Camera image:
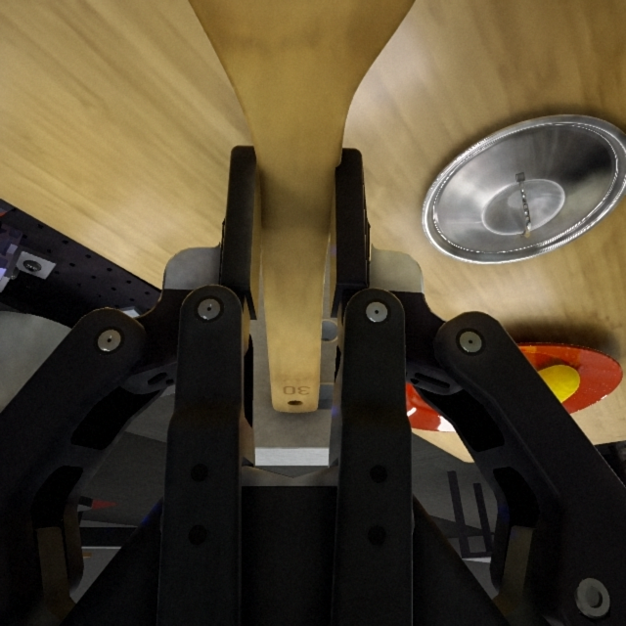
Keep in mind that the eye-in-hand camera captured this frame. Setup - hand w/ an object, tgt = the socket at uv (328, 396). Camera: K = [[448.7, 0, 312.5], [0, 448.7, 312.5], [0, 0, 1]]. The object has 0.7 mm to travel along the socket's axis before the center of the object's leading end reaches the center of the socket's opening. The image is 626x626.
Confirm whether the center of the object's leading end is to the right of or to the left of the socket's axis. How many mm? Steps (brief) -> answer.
Leading end at [295, 405], socket at [328, 396]
Gap along the axis ≈ 0.7 mm
Pushed straight in, it lands at [295, 406]
Its miss has a component of 31.9 px to the left
Scale that way ≈ 1.78 px/mm
Offset = 31.9 / 1.78 = 17.9 mm
Final answer: left, 17.9 mm

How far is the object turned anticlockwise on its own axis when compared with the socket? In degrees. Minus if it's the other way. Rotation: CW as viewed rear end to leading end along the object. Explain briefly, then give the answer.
Across its leading end, its midline runs from [281, 405] to [309, 405]
Matched to the socket, that would run from [281, 405] to [309, 405]
So it's rolled about 0°
Final answer: 0

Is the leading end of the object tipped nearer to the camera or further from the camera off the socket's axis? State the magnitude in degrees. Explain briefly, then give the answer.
If it were straight, the object would be seen about 20° from end-on
It's seen about 21° from end-on
Its rear end leans 21 - 20 = 1° further from the camera, so its leading end points nearer to the camera
Final answer: nearer, 1 deg

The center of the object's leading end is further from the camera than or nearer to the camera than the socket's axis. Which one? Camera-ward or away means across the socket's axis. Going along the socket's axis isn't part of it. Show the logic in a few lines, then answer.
Leading end at [295, 405], socket at [328, 396]
Gap along the axis ≈ 0.7 mm
Pushed straight in, it lands at [295, 406]
Its miss has a component of 11.4 px nearer to the camera
Scale that way ≈ 1.69 px/mm
Offset = 11.4 / 1.69 = 6.7 mm
Final answer: nearer

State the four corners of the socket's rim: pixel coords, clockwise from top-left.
[302, 384], [353, 384], [354, 409], [302, 409]

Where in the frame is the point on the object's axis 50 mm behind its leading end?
[295, 366]

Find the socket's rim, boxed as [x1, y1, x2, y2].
[302, 384, 354, 409]

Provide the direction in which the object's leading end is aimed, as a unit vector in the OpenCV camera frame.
[-0.03, 0.54, 0.84]
